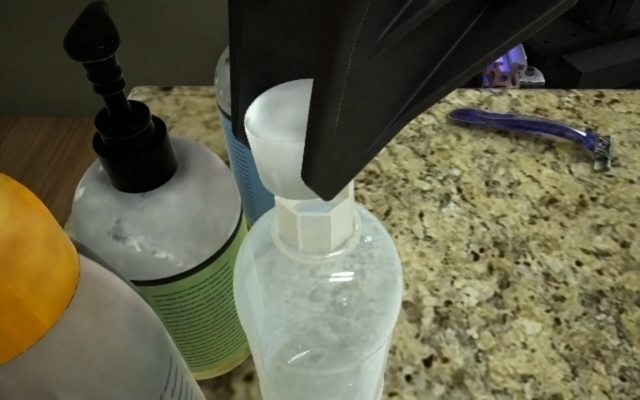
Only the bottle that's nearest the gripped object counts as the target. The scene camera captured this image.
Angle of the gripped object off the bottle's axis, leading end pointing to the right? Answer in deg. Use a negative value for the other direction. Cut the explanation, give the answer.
+8
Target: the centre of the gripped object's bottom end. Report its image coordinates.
[310, 164]
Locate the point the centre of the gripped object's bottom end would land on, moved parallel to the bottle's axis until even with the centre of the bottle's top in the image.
[310, 175]
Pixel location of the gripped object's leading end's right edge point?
[361, 156]
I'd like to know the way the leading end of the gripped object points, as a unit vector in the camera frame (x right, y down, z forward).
[0.16, 0.71, 0.69]
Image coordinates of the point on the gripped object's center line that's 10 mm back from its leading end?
[303, 135]
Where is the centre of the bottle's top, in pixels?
[314, 186]
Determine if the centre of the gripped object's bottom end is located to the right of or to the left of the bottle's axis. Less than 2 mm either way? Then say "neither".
neither
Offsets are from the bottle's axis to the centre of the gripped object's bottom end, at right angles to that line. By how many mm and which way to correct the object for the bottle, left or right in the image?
1.0 mm right
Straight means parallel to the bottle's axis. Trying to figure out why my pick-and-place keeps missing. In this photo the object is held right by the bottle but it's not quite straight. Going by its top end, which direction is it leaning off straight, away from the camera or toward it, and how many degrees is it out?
Away from the camera, 4°
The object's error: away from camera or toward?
Away from the camera.
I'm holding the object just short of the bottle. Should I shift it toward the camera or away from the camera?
I should shift it toward the camera.
